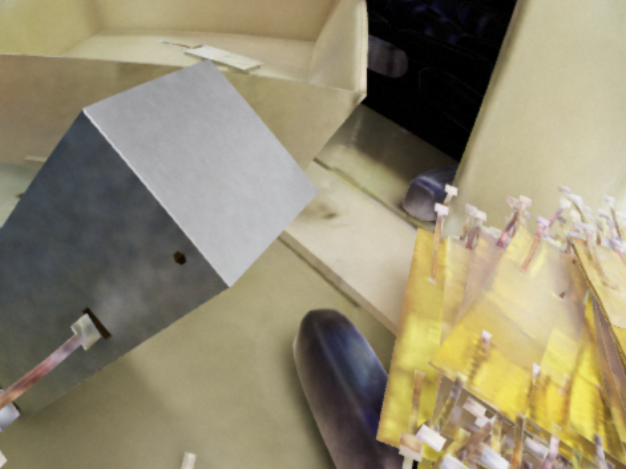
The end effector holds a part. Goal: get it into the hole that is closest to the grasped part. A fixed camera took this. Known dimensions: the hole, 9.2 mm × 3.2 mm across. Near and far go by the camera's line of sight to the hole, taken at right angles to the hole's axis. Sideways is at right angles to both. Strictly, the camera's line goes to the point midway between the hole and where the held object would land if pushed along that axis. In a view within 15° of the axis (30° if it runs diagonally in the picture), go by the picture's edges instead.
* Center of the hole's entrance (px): (96, 323)
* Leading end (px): (93, 325)
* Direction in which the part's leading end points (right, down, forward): [0.46, -0.48, 0.75]
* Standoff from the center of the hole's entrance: 1.1 mm
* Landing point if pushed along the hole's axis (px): (95, 323)
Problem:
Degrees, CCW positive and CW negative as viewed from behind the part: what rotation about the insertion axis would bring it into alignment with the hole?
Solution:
14°
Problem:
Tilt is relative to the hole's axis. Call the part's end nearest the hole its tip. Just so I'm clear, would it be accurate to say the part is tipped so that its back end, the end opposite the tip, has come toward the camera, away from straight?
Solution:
Yes
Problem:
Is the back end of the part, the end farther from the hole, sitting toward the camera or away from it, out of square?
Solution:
Toward the camera
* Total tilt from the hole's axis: 5°
